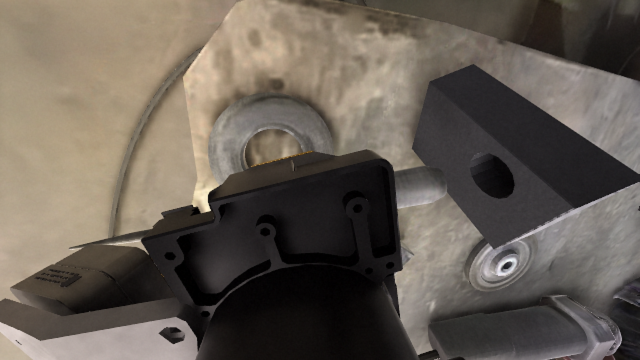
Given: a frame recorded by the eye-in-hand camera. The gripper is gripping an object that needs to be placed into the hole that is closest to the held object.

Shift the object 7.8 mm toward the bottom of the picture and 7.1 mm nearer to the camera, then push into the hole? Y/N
No. Swing the object's back end 12.6° toward the bottom of the picture and 5.0° nearer to the camera, pivoting on its leading end. Then make that move, and slide it straight in.
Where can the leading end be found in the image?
(439, 181)
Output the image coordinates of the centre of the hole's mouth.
(489, 175)
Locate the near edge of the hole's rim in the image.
(509, 168)
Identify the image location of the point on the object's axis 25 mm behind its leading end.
(399, 189)
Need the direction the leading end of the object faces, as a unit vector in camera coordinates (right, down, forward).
[0.98, -0.19, -0.11]
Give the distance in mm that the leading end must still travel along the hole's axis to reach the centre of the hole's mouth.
24.2 mm
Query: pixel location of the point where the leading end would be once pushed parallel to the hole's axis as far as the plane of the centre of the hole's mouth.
(475, 167)
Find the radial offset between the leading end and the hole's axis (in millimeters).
10.6
